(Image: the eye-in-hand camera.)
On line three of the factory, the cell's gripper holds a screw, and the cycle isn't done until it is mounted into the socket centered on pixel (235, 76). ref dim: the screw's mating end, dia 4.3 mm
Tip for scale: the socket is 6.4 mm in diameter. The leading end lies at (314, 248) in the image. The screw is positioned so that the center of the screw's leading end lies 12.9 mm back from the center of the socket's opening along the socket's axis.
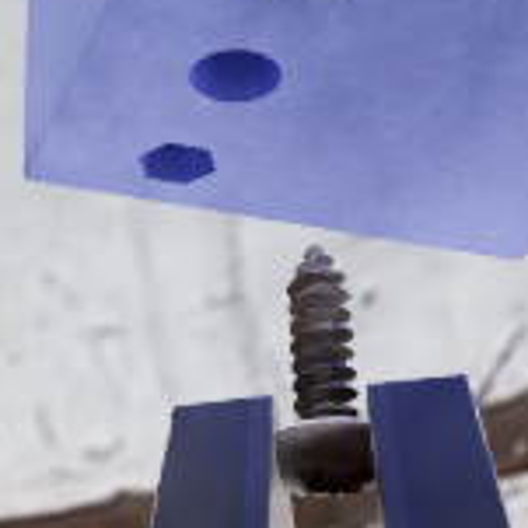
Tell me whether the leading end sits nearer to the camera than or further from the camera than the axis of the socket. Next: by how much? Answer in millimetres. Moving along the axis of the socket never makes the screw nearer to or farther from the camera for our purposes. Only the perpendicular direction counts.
2 mm further
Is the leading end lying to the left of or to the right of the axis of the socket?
right
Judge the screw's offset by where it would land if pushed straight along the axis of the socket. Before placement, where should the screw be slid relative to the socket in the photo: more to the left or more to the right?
It should be slid more to the left.
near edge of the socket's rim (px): (233, 49)
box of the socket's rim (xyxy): [189, 49, 281, 102]
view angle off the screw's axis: 62.1°
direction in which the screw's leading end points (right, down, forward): [-0.06, -0.92, 0.38]
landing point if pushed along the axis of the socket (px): (304, 87)
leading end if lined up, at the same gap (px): (241, 240)
